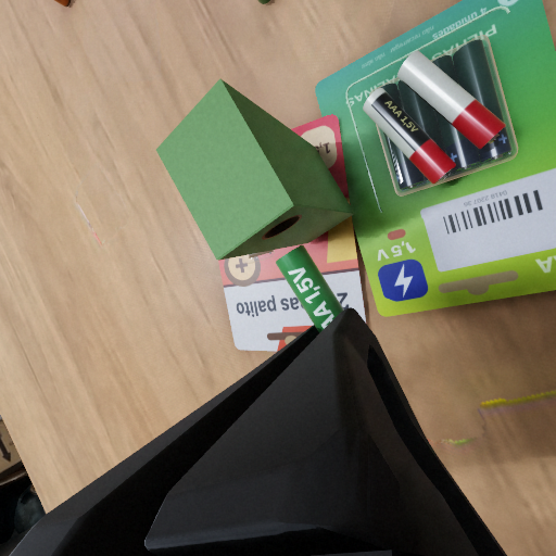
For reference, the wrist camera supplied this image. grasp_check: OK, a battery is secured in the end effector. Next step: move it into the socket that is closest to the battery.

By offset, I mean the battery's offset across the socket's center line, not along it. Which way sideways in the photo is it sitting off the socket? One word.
left
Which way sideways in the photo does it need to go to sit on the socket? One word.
right
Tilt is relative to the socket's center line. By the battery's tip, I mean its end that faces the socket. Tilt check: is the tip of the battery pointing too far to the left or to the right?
left
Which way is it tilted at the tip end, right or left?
left
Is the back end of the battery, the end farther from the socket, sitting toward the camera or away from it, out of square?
Away from it
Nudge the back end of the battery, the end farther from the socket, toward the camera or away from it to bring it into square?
Toward the camera
